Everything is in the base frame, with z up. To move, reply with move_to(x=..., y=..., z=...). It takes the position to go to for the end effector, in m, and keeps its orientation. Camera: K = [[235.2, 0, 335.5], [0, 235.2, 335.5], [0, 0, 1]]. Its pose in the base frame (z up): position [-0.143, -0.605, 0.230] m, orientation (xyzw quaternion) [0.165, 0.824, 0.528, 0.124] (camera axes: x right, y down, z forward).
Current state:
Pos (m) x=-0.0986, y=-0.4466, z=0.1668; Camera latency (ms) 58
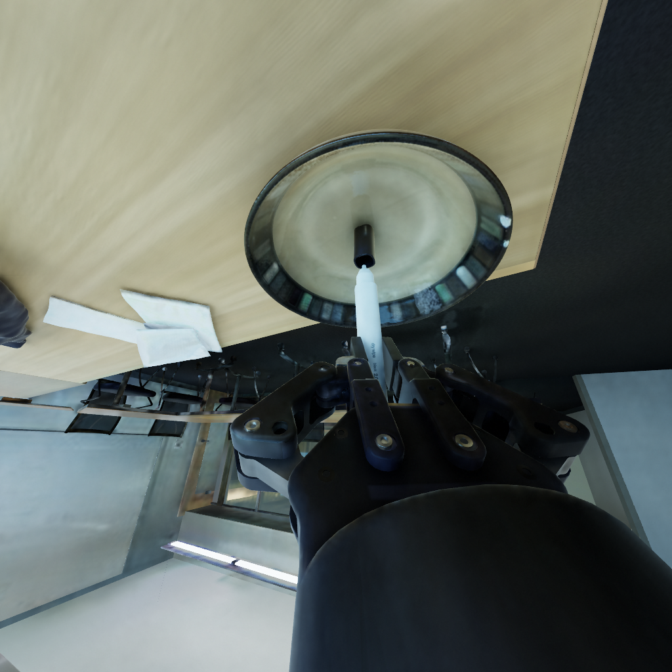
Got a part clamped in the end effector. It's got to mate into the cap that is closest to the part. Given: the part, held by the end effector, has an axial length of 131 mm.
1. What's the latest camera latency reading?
58 ms
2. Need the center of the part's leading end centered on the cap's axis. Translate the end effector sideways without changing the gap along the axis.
move_to(x=-0.0996, y=-0.4483, z=0.1668)
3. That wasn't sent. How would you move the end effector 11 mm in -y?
move_to(x=-0.0986, y=-0.4576, z=0.1668)
